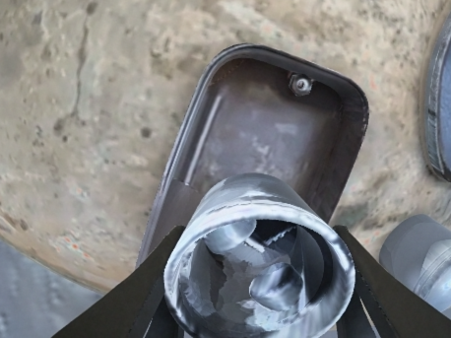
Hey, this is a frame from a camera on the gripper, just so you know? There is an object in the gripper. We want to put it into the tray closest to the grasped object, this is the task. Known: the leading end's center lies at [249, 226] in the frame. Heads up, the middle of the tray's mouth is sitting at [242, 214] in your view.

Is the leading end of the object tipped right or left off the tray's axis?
right

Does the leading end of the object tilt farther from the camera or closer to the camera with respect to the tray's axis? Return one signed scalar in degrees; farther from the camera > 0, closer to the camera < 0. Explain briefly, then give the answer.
If it were straight, the object would be seen about 33° from end-on
It's seen about 23° from end-on
Its rear end leans 33 - 23 = 10° closer to the camera, so its leading end points farther from the camera
Answer: +10

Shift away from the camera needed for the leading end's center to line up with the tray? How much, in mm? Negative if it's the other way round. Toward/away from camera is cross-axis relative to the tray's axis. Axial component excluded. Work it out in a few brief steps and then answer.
Leading end at [249, 226], tray at [242, 214]
Gap along the axis ≈ 6.7 mm
Pushed straight in, it lands at [248, 220]
Its miss has a component of 5.9 px farther from the camera
Scale that way ≈ 1.61 px/mm
Offset = 5.9 / 1.61 = 3.7 mm
Answer: -3.7

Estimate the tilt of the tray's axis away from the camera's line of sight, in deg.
30°

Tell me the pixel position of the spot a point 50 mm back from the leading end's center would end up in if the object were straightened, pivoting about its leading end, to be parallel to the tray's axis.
[261, 300]

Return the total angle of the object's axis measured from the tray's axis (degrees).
12°
